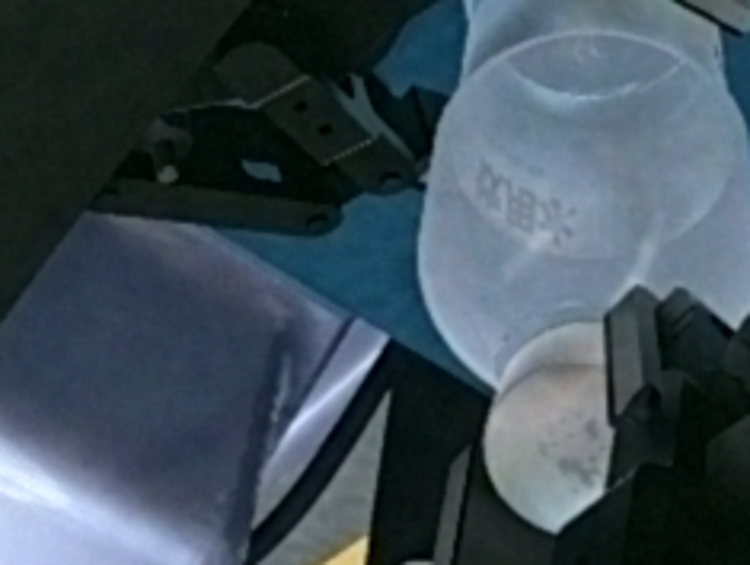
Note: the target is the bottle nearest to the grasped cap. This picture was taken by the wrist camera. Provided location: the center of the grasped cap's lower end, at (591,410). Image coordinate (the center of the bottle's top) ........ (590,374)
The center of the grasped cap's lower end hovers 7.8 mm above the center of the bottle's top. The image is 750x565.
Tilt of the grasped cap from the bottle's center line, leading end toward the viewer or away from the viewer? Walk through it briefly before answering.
Leading end at (591,410)
10 mm back along its center line: (586,439)
If it were straight, that would be at (590,459)
The difference has a component of 15.9 px toward the viewer
At about 4.23 px/mm, that's 15.9 / 4.23 = 3.8 mm
Its rear end leans asin(3.8 / 10) = 22° that way, so its leading end points away from the viewer
Answer: Away

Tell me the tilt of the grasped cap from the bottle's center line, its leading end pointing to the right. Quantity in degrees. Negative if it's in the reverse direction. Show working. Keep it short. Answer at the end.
Leading end at (591,410)
10 mm back along its center line: (586,439)
If it were straight, that would be at (590,459)
The difference has a component of 4.3 px to the left
At about 6.59 px/mm, that's 4.3 / 6.59 = 0.7 mm
Its rear end leans asin(0.7 / 10) = 4° that way, so its leading end points to the right
Answer: 4

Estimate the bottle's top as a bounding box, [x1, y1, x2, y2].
[496, 306, 684, 436]

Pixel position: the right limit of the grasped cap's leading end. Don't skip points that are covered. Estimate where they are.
(686,413)

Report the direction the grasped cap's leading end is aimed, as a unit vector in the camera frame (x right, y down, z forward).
[0.08, -0.36, 0.93]

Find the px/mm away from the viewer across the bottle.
4.2

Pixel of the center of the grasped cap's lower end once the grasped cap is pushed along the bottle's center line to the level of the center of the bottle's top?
(591,374)
